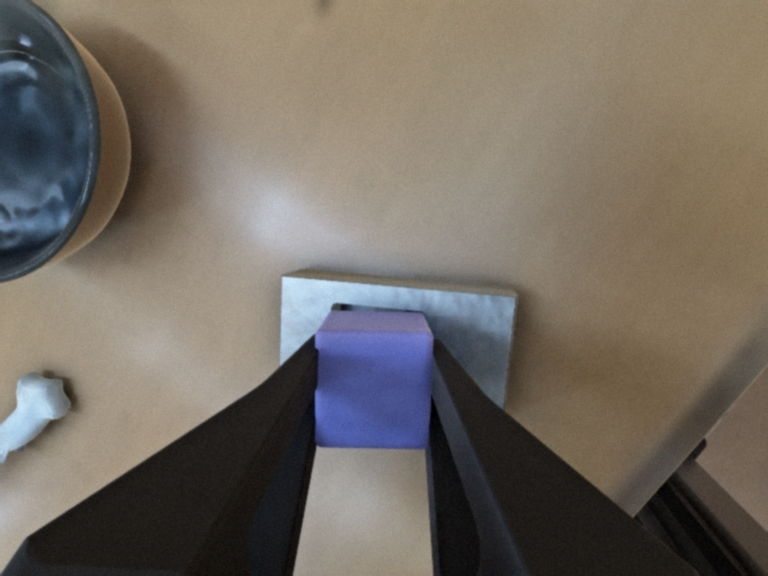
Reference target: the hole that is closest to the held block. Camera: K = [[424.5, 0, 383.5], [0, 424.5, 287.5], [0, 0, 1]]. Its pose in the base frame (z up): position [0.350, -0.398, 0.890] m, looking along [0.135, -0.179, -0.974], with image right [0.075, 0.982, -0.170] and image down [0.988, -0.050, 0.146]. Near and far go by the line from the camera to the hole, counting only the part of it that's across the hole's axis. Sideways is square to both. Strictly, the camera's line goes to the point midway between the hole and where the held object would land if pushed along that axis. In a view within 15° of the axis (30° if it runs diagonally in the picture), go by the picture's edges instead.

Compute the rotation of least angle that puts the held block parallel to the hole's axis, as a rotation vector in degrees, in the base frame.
[10, 0, 0]

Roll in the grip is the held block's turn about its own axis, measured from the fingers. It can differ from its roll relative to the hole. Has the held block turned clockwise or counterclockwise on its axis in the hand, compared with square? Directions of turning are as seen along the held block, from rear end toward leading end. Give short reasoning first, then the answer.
Across its leading end, its midline runs from (328, 358) to (421, 360)
Square in the fingers, that would run from (328, 356) to (421, 362)
So it's rolled about 2° counterclockwise
Answer: Counterclockwise

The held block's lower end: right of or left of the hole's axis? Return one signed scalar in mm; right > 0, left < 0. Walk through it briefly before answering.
Leading end at (375, 359), hole at (375, 357)
Gap along the axis ≈ 3.2 mm
Pushed straight in, it lands at (377, 356)
Its miss has a component of 0.9 px right
Scale that way ≈ 3.23 px/mm
Offset = 0.9 / 3.23 = 0.3 mm
Answer: 0.3

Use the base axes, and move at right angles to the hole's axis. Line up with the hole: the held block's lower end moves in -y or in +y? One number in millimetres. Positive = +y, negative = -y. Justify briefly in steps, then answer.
Move right ≈ -0.3 mm, along [0.57, 0.82, 0.00]
Move away from the camera ≈ 0.5 mm, along [0.82, -0.57, 0.00]
y: -0.3 × 0.82 + 0.5 × -0.57 = -0.5 mm
Answer: -0.5

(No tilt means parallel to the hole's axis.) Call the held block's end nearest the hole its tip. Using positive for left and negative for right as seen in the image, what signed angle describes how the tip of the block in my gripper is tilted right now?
8°

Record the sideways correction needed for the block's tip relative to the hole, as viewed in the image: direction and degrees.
Right, 8°

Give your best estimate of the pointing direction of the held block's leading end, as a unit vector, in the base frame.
[0.00, -0.17, -0.99]

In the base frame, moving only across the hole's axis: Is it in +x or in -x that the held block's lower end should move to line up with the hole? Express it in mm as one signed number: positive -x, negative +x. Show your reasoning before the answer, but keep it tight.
Move right ≈ -0.3 mm, along [0.57, 0.82, 0.00]
Move away from the camera ≈ 0.5 mm, along [0.82, -0.57, 0.00]
x: -0.3 × 0.57 + 0.5 × 0.82 = 0.2 mm
Answer: -0.2

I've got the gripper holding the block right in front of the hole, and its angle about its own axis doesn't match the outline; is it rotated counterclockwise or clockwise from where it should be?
It's rotated 2° counterclockwise from where it should be.

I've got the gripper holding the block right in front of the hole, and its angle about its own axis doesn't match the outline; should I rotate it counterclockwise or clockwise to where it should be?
Rotate it 2° clockwise.

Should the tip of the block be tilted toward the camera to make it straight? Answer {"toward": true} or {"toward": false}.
{"toward": true}

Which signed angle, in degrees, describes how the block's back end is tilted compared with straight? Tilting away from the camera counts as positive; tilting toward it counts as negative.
-6°
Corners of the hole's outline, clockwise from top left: (331, 302), (427, 311), (419, 411), (326, 398)
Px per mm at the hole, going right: 3.2
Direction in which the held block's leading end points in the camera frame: [0.00, -0.14, 0.99]
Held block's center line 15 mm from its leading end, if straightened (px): (364, 376)
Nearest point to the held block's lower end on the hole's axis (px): (373, 360)
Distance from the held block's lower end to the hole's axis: 0.6 mm
